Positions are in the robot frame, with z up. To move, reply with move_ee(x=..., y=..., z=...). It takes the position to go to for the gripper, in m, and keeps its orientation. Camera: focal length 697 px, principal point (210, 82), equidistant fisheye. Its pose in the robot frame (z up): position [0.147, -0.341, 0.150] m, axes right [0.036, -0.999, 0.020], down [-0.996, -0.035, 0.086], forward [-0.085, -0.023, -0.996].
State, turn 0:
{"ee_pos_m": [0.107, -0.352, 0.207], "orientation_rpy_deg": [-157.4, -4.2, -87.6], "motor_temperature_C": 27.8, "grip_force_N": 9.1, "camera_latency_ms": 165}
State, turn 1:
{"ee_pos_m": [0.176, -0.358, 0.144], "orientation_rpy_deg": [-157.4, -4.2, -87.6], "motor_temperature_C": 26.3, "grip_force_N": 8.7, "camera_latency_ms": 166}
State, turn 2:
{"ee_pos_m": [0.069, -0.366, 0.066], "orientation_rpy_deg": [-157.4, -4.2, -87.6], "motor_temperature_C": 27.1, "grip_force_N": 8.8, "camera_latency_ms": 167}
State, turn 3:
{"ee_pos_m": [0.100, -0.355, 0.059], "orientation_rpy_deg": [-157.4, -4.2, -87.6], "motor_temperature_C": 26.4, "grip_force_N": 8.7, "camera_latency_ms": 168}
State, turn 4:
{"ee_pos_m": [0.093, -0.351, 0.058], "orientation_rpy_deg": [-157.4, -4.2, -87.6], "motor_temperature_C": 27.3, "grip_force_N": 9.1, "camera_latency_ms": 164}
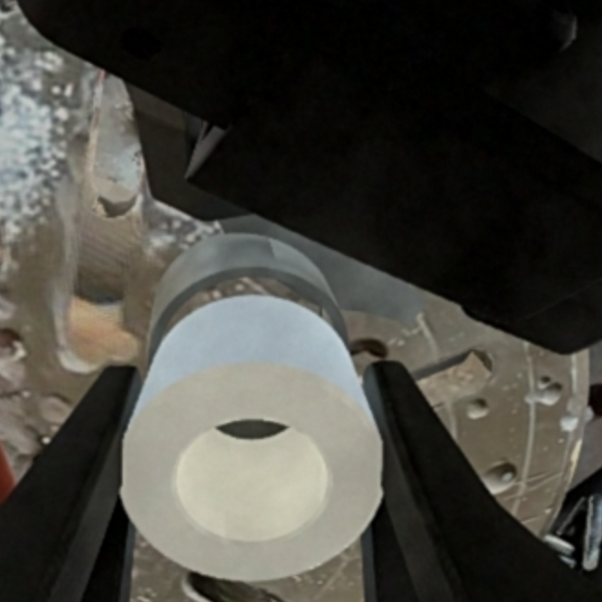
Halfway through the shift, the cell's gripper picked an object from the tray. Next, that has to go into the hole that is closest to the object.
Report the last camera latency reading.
164 ms
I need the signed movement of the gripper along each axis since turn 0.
[-0.014, 0.001, -0.149]
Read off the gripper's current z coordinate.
0.058
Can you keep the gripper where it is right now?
move_ee(x=0.093, y=-0.351, z=0.058)
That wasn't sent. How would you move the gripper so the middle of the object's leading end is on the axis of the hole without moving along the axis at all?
move_ee(x=0.089, y=-0.352, z=0.058)
